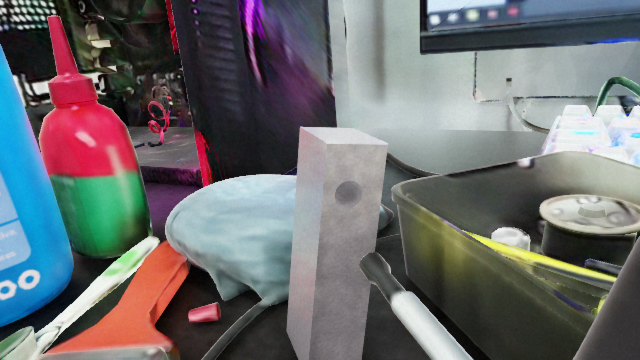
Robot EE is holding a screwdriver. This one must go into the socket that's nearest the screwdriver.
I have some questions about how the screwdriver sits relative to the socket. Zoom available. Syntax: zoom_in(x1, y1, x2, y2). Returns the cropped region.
zoom_in(220, 90, 480, 350)
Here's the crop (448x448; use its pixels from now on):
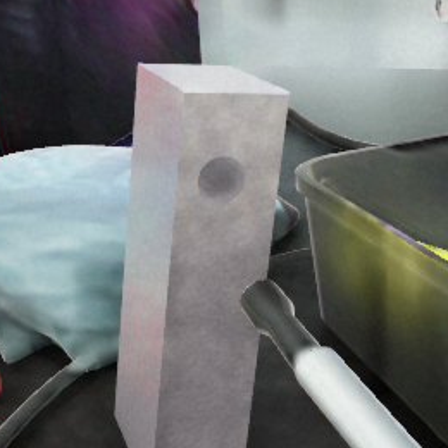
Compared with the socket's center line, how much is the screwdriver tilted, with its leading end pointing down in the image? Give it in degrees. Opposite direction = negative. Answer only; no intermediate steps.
-12
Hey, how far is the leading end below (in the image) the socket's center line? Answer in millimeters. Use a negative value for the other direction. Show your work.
Leading end at (256, 294), socket at (221, 180)
Gap along the axis ≈ 25.0 mm
Pushed straight in, it lands at (194, 228)
Its miss has a component of 44.8 px down in the image
Scale that way ≈ 5.53 px/mm
Offset = 44.8 / 5.53 = 8.1 mm
Final answer: +8.1
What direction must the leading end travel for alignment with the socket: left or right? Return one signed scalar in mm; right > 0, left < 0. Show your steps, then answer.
Leading end at (256, 294), socket at (221, 180)
Gap along the axis ≈ 25.0 mm
Pushed straight in, it lands at (194, 228)
Its miss has a component of 26.6 px left
Scale that way ≈ 5.55 px/mm
Offset = 26.6 / 5.55 = 4.8 mm
Final answer: +4.8
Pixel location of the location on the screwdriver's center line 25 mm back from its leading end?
(369, 428)
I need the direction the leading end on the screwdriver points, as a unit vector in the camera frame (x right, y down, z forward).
[-0.42, -0.46, 0.78]
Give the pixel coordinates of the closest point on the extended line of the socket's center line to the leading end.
(290, 236)
